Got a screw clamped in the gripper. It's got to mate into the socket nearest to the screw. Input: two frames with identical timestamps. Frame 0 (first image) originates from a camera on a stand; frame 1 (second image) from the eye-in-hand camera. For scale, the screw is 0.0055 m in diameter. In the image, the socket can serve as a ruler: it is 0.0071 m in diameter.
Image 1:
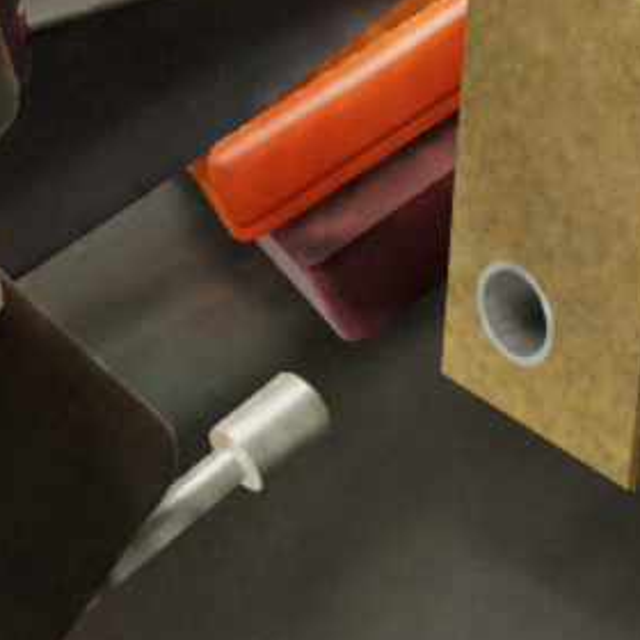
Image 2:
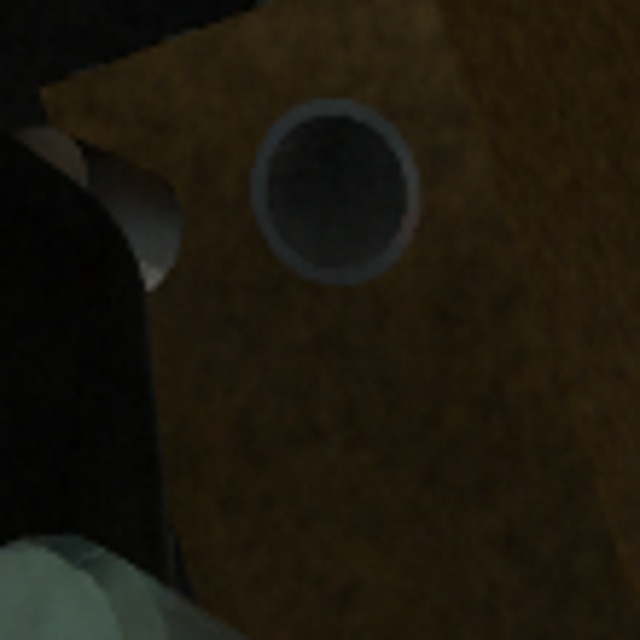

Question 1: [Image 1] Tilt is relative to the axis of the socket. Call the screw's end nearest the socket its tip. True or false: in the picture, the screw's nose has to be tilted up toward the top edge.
False
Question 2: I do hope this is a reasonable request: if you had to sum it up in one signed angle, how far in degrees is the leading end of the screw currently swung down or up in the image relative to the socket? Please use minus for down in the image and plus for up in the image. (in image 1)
+15°
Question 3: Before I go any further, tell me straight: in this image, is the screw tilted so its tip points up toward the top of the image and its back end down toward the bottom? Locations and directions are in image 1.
Yes
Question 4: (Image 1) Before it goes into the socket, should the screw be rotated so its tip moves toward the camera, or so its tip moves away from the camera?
It should be rotated so its tip moves away from the camera.
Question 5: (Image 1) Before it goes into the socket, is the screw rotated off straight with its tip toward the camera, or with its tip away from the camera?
It's rotated with its tip toward the camera.
